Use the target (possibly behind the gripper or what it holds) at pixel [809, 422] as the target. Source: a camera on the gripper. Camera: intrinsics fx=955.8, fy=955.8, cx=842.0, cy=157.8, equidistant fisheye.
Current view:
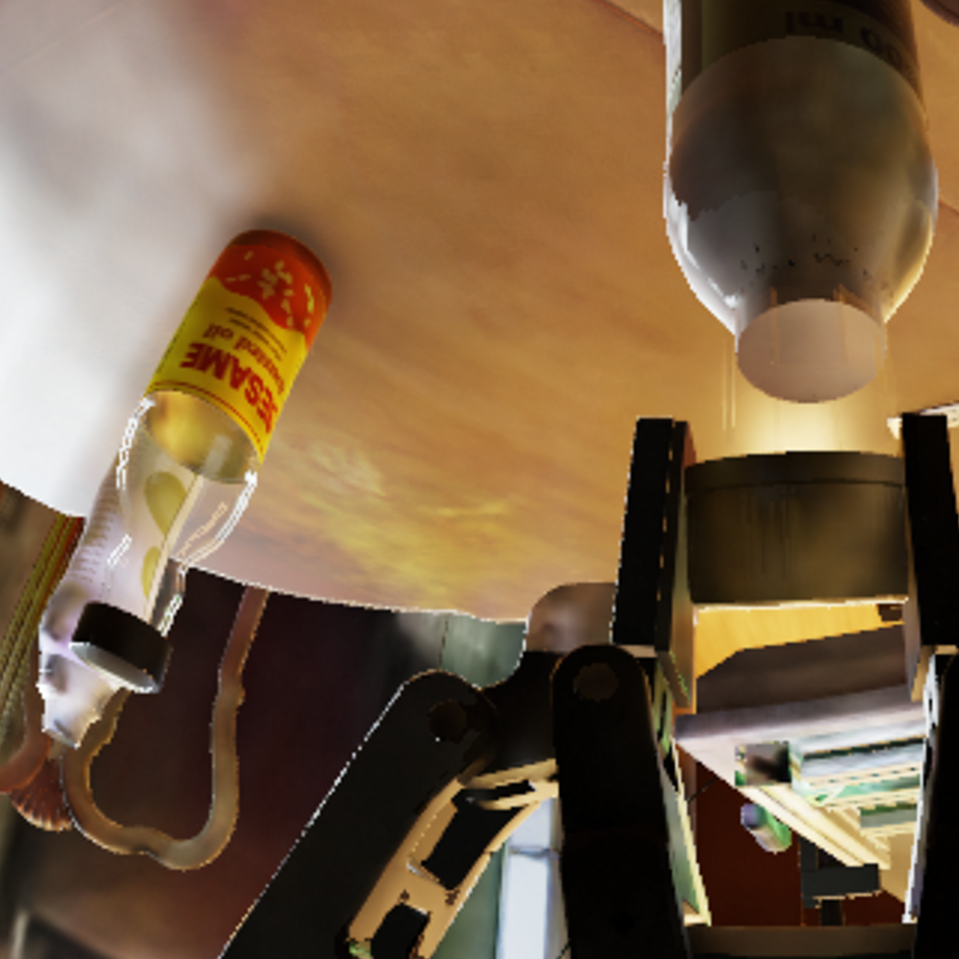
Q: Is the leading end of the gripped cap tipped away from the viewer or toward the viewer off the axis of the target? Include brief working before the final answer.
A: If it were straight, the gripped cap would be seen about 54° from end-on
It's seen about 81° from end-on
Its tail end leans 81 - 54 = 27° away from the viewer, so its leading end points toward the viewer
Answer: Toward
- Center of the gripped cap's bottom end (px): (794, 470)
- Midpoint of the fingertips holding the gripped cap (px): (796, 452)
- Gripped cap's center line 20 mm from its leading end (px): (801, 605)
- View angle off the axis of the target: 51 degrees
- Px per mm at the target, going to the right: 6.6
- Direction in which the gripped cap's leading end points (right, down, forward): [-0.06, -0.89, 0.46]
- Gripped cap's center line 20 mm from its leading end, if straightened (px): (800, 588)
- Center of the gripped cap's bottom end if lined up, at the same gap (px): (812, 469)
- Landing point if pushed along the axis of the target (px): (792, 423)
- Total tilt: 27 degrees
